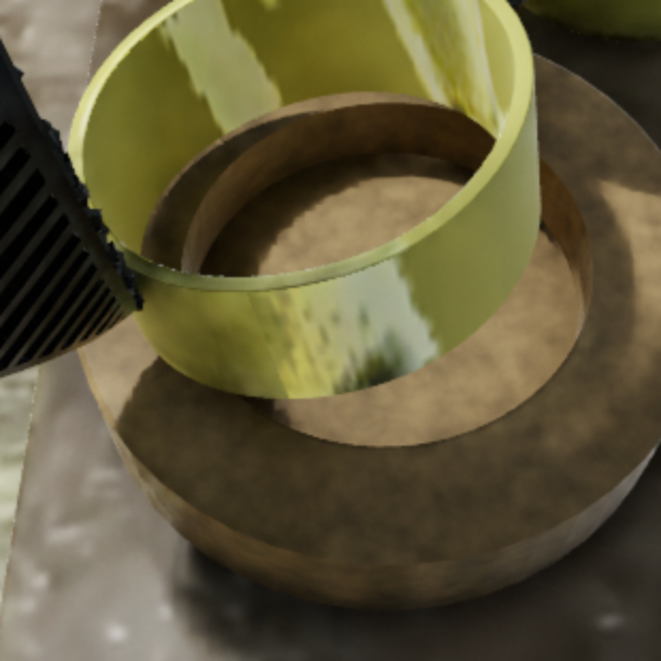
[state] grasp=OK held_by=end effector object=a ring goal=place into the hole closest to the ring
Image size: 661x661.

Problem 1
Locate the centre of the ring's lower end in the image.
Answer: (326, 231)

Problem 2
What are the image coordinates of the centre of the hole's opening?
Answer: (385, 262)

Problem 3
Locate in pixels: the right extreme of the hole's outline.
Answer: (594, 264)

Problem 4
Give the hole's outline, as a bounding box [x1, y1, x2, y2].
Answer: [182, 102, 593, 446]

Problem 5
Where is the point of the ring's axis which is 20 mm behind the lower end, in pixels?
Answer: (290, 104)

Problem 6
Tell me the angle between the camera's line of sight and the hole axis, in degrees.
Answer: 35°

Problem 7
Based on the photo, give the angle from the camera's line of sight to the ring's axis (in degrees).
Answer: 45°

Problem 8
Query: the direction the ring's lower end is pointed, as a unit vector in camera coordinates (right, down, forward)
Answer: [0.23, 0.49, 0.84]

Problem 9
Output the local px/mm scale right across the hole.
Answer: 7.8

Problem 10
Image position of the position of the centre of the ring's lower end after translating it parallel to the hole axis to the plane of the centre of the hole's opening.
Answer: (327, 262)

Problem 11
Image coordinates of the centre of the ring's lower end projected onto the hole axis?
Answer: (387, 232)

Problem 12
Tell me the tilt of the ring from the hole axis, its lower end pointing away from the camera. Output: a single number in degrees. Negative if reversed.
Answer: -7

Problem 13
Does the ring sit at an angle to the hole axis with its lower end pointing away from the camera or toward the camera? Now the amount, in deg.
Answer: toward, 7°
